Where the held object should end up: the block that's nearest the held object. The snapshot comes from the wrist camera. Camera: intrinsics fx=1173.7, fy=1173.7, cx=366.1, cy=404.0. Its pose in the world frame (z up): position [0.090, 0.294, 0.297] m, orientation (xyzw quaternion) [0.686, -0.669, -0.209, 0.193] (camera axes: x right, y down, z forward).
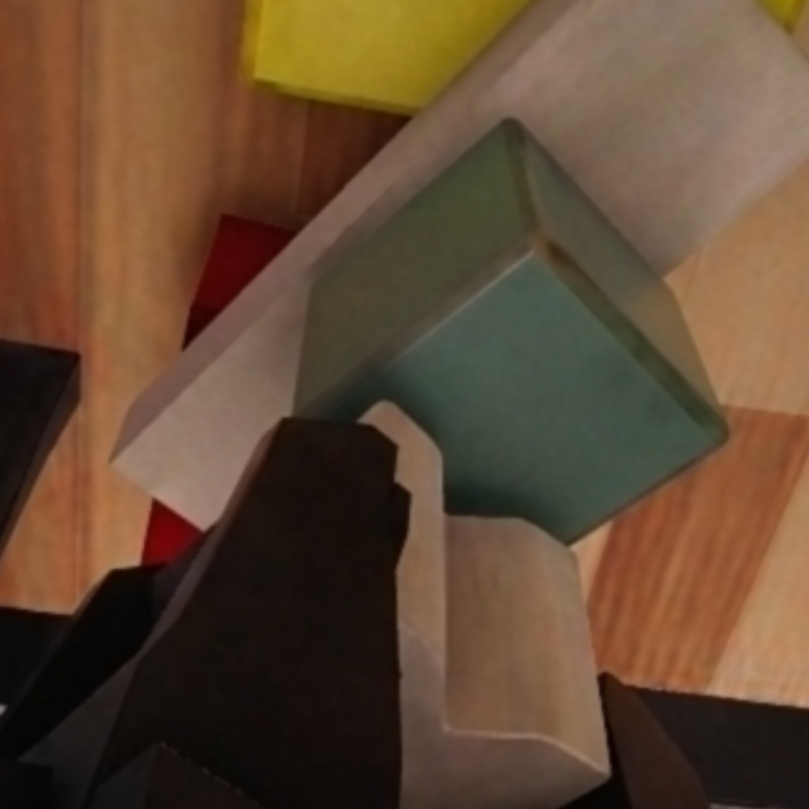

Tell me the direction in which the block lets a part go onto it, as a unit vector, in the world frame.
[0.00, 0.00, -1.00]

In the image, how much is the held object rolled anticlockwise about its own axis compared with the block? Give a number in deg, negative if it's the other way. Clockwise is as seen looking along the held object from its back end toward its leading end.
+2

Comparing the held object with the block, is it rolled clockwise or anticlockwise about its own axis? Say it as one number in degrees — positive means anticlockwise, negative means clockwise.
+2

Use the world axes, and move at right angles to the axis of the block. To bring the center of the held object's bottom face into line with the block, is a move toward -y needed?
yes

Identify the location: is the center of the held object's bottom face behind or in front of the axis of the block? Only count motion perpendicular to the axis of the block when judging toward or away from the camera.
behind

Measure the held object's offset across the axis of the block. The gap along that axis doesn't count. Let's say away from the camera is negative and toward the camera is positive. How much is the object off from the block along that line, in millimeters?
-7.3 mm

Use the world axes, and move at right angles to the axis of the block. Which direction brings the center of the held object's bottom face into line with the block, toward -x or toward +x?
+x

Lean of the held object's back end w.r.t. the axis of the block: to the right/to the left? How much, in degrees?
left, 1°

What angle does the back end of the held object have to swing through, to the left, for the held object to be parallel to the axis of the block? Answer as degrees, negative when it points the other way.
-1

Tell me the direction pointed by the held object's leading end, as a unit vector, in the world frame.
[0.02, -0.02, -1.00]
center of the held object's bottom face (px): (387, 553)
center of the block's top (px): (510, 438)
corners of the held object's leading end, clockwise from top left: (194, 549), (388, 391), (581, 556), (385, 687)
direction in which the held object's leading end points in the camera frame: [0.05, -0.56, 0.83]

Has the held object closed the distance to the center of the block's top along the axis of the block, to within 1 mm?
no
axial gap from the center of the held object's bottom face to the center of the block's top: 6.6 mm
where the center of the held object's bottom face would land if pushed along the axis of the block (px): (387, 507)
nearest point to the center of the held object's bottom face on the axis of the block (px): (516, 482)
